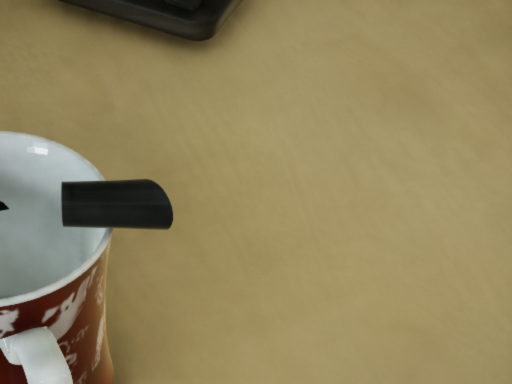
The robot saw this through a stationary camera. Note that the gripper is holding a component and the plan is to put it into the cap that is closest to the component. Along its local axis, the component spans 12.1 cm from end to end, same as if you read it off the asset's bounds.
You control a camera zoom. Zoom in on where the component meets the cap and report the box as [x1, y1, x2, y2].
[0, 160, 100, 260]
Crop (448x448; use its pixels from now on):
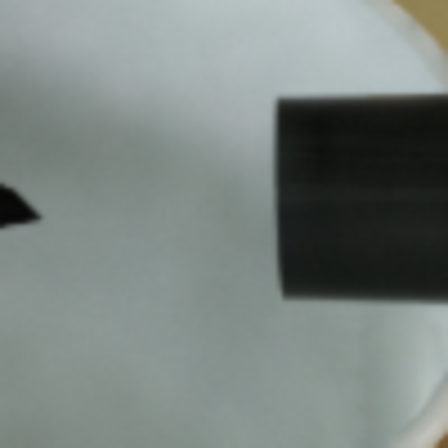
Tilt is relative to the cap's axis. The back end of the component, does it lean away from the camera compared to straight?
No
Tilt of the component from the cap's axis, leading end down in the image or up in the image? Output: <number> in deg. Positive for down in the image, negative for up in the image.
18.1
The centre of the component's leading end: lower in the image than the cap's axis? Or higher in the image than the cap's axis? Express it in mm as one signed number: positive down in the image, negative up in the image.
1.3
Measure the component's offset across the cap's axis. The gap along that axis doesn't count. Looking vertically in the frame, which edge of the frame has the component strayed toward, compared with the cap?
The bottom edge
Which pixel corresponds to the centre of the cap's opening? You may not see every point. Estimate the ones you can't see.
(278, 199)
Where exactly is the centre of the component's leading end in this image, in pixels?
(44, 219)
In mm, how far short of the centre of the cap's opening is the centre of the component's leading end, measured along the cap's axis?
18.4 mm
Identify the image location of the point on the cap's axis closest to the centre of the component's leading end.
(39, 203)
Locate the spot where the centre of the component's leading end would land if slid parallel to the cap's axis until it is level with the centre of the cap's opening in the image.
(281, 215)
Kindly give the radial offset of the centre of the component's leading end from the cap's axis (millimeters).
5.7
